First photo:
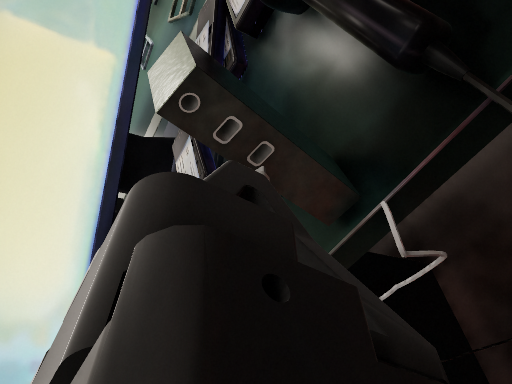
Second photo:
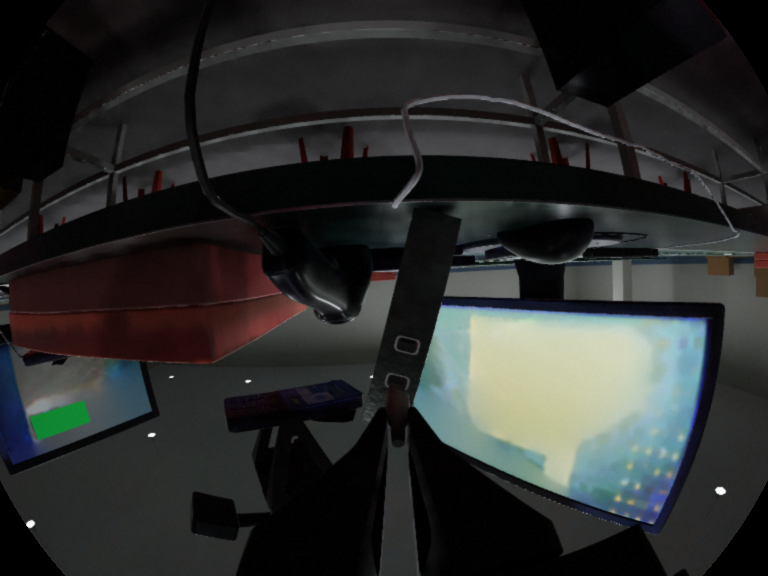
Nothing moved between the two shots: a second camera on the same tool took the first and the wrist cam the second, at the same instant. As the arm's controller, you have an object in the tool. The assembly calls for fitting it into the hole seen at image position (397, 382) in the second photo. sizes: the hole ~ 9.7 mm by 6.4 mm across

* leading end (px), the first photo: [257, 171]
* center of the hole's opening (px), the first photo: [227, 130]
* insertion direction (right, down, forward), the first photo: [-0.28, -0.61, 0.74]
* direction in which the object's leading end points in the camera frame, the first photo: [0.01, -0.58, 0.82]
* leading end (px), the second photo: [396, 384]
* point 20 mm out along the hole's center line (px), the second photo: [393, 398]
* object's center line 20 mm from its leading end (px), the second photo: [397, 418]
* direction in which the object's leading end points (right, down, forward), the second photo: [0.02, -0.34, 0.94]
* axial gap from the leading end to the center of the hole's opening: 22.5 mm
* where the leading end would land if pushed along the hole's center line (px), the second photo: [400, 367]
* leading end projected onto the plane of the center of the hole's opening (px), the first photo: [241, 139]
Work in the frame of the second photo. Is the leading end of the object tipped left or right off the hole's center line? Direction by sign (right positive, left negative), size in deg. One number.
-8
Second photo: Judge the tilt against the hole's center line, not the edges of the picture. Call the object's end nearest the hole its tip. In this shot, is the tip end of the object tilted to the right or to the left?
It's tilted to the left.
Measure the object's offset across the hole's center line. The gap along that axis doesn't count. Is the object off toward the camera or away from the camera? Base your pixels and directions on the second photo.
toward the camera
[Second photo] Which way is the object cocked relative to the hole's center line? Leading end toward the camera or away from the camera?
toward
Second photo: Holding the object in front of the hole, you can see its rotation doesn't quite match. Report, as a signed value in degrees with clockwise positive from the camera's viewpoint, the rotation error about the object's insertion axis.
+10 degrees
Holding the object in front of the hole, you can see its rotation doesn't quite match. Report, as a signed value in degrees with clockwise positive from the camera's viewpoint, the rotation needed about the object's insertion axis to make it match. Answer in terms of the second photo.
-10 degrees
